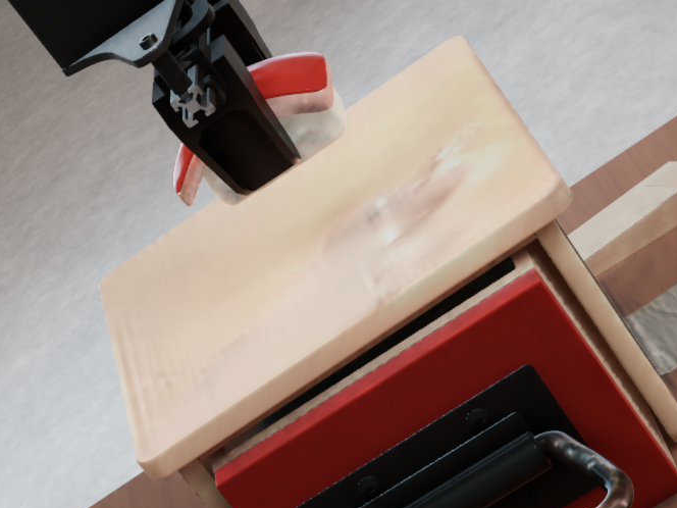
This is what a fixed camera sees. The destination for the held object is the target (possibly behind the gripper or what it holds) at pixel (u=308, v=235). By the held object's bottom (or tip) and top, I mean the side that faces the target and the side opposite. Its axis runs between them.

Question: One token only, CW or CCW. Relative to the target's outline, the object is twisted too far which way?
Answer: CW

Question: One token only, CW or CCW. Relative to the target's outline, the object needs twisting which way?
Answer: CCW

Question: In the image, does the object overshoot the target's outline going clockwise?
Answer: Yes.

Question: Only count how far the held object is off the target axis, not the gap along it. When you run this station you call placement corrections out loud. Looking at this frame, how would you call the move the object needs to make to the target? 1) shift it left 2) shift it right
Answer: 1

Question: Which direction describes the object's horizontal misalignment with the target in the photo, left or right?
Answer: Right

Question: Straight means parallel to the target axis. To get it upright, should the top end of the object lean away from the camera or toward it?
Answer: toward

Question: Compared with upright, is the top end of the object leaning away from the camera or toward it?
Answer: away
